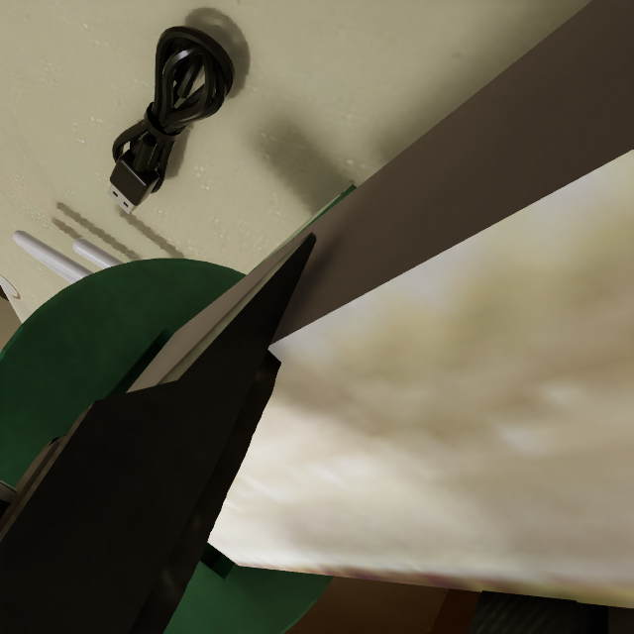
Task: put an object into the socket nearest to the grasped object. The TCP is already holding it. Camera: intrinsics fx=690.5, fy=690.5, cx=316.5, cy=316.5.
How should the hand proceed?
It's lined up and straight, so guide it straight in.

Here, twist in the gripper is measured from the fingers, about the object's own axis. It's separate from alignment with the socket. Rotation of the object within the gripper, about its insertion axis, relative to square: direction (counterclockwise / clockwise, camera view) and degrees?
clockwise, 6°

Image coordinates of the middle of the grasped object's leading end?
[206, 446]

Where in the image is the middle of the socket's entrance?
[194, 450]

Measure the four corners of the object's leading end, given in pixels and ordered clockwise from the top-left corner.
[175, 331], [312, 445], [238, 565], [81, 446]

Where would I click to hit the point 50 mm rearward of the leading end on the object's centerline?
[301, 417]

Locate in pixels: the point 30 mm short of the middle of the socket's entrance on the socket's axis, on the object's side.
[240, 437]

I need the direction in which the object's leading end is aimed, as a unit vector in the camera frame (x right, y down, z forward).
[-0.48, 0.26, 0.84]

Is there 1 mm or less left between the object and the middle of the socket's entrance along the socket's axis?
no

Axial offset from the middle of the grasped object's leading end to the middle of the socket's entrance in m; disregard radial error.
0.009 m

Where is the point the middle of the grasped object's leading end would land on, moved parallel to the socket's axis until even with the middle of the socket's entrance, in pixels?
[193, 449]

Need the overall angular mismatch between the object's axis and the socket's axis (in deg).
0°

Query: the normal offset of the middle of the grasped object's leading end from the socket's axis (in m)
0.000 m
